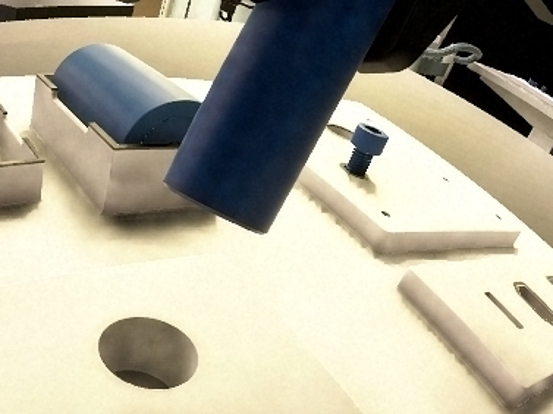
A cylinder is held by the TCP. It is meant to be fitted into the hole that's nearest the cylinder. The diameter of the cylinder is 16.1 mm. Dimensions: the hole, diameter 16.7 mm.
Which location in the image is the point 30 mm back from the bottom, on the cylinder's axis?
(312,25)

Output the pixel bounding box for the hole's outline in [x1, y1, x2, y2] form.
[98, 317, 198, 388]

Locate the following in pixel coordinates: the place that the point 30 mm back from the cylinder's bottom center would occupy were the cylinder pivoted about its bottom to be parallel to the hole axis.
(280,1)

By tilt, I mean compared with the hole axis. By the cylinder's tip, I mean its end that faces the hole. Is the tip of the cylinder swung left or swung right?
It's swung left.

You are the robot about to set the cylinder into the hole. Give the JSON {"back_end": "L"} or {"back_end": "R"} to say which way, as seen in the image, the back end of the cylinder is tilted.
{"back_end": "R"}

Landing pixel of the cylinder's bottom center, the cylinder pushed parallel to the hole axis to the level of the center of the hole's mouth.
(170,347)

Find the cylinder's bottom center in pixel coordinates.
(213,209)

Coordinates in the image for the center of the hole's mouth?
(149,350)

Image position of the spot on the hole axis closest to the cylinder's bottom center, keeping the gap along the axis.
(188,209)

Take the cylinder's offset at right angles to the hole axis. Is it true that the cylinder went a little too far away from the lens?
Yes

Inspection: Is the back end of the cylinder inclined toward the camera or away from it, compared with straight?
The back end is inclined 22° away from the camera.
